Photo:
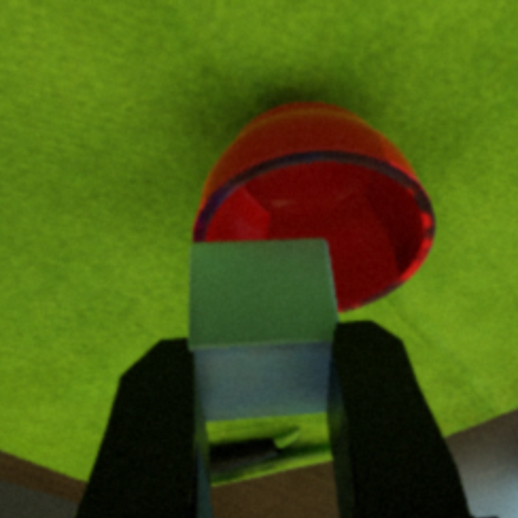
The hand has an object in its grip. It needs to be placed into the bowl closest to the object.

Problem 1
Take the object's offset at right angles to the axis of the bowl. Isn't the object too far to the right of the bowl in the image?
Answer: No
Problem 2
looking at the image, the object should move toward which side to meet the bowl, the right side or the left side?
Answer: the right side
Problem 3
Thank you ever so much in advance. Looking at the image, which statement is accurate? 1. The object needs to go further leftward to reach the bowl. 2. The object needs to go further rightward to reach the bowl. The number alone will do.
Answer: 2
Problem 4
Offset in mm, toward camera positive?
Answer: -2 mm
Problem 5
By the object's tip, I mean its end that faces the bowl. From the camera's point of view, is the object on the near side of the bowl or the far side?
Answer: The far side.
